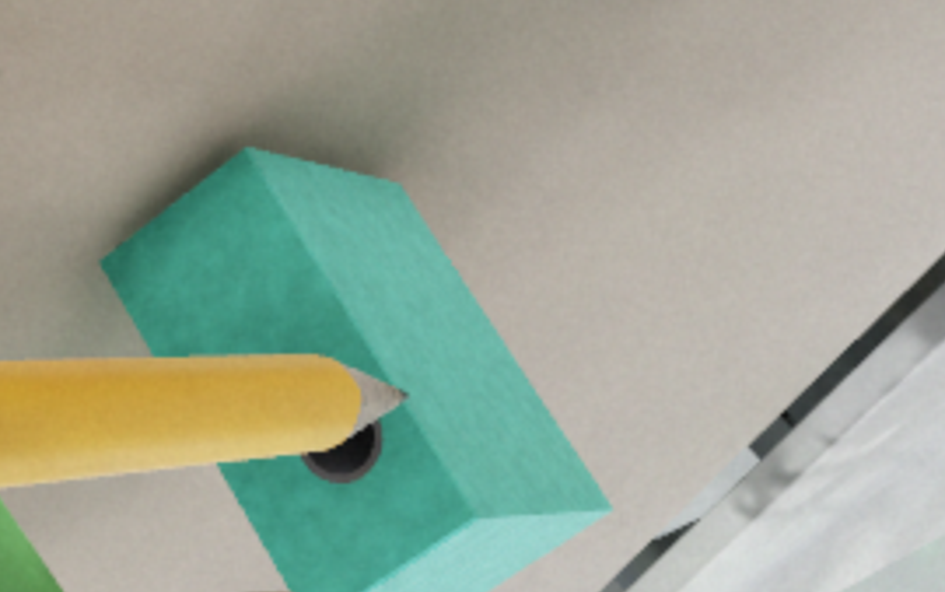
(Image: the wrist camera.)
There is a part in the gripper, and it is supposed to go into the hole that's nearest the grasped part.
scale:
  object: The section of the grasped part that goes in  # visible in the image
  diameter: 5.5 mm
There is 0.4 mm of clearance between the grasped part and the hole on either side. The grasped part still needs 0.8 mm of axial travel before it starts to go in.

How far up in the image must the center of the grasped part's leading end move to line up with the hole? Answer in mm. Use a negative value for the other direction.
-3.5
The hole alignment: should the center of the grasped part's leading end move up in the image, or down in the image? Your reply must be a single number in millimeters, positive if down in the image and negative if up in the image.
+3.5
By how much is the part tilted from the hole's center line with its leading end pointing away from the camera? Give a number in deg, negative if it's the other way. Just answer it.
+3
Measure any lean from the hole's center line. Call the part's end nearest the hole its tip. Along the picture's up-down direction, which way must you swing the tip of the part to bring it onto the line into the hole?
Downward
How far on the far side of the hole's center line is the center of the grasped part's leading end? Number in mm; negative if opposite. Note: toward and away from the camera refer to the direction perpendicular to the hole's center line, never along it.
-6.3
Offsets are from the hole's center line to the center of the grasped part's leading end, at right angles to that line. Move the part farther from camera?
Yes
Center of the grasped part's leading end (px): (405, 396)
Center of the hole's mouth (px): (338, 436)
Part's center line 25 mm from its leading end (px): (290, 403)
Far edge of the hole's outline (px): (303, 435)
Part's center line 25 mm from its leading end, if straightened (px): (276, 389)
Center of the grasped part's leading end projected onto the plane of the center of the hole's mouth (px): (409, 396)
